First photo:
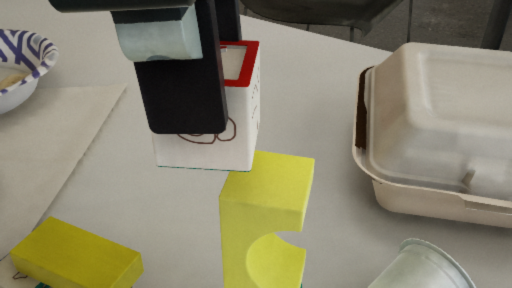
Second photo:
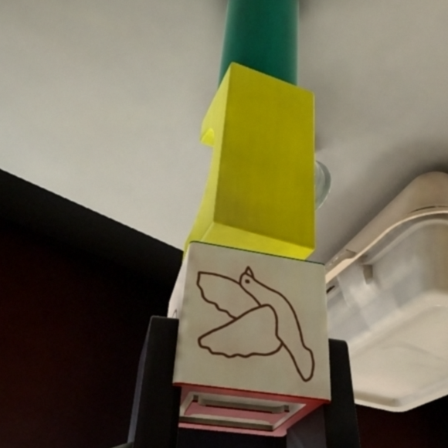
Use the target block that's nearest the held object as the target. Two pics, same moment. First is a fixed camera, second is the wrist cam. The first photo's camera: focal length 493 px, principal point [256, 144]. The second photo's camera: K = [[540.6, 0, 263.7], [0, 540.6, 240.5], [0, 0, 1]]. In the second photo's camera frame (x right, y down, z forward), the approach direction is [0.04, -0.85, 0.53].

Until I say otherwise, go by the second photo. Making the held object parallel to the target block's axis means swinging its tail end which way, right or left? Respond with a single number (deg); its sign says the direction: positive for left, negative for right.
+0.7
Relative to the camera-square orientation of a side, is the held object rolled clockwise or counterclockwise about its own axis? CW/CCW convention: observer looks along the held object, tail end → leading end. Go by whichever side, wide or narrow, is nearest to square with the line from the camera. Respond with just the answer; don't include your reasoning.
Clockwise
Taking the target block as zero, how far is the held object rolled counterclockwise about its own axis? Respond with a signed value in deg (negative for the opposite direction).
+7.3
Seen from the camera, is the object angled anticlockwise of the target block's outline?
Yes
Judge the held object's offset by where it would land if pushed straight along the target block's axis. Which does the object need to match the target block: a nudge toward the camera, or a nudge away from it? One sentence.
It needs a nudge away from the camera.
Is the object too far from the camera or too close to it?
Too close to the camera, by 19.8 mm.
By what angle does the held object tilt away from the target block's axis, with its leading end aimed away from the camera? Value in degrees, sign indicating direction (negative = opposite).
+0.9
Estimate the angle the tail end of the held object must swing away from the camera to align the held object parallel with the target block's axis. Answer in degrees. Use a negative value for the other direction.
+0.9
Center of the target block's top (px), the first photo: [268, 176]
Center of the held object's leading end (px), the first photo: [211, 141]
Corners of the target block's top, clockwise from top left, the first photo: [239, 146], [315, 157], [303, 211], [217, 196]
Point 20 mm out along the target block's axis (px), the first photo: [270, 130]
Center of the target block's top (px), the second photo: [245, 261]
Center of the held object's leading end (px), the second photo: [242, 283]
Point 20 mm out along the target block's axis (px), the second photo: [241, 328]
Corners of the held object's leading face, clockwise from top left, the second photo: [190, 239], [326, 263], [283, 318], [169, 301]
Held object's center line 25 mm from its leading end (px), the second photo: [236, 390]
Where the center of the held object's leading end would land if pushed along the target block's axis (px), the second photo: [246, 222]
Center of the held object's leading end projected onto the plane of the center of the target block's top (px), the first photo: [213, 181]
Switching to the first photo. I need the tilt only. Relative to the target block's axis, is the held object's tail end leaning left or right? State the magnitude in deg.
Left, 1.0 degrees
